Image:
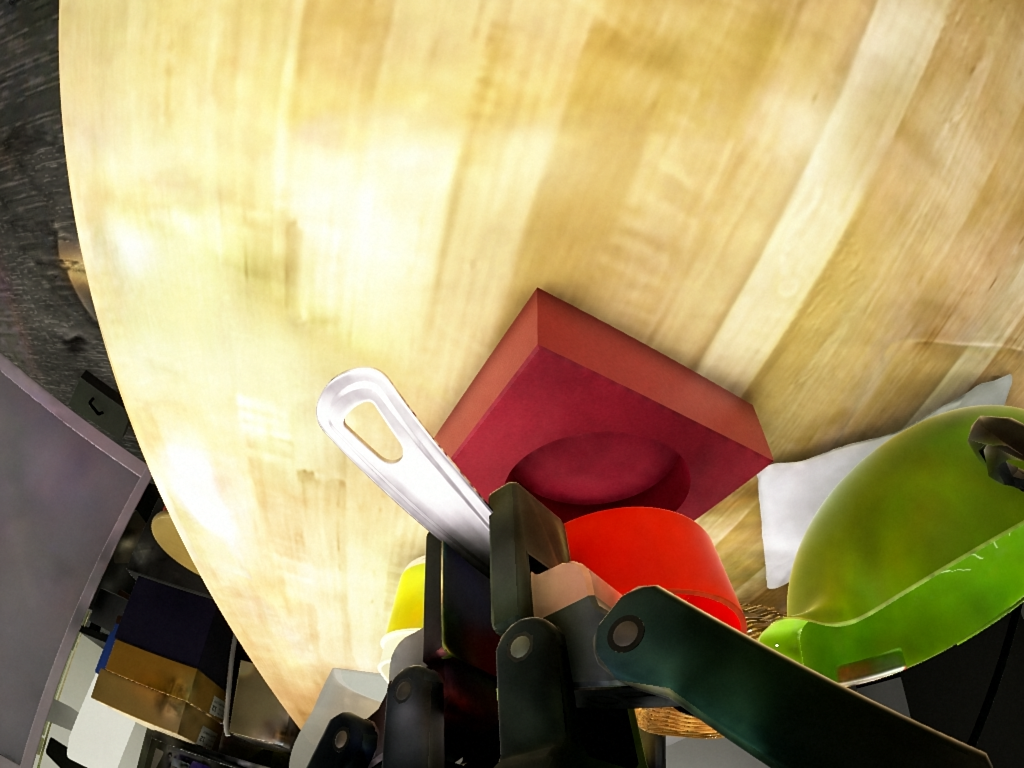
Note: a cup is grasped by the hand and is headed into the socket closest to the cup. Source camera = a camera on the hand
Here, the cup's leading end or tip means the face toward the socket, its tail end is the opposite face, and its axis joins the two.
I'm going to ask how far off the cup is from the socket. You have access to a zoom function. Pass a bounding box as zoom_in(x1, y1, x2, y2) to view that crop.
zoom_in(360, 250, 780, 670)
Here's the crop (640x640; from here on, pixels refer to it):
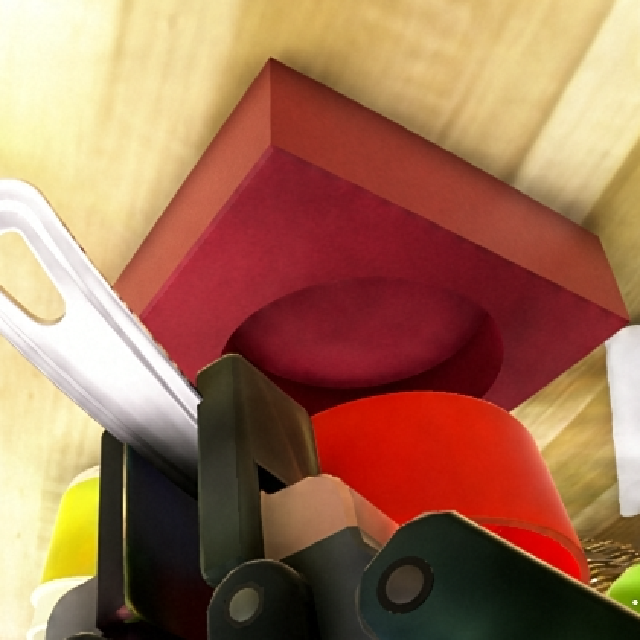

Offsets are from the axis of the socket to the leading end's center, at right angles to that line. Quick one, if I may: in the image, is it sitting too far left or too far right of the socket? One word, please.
right

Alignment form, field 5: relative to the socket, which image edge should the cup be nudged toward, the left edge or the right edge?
Left edge

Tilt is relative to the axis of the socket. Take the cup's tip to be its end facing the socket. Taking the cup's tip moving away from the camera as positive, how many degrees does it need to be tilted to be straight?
-11°

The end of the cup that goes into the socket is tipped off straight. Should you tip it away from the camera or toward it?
toward

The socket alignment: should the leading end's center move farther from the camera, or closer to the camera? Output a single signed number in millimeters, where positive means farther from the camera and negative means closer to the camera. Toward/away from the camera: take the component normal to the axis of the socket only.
0.9
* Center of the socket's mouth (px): [362, 373]
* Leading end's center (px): [389, 497]
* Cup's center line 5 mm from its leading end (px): [392, 514]
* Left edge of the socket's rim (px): [221, 385]
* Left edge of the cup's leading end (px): [236, 517]
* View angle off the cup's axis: 53°
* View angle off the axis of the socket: 55°
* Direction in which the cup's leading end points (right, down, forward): [0.00, -0.51, 0.86]
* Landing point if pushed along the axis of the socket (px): [377, 369]
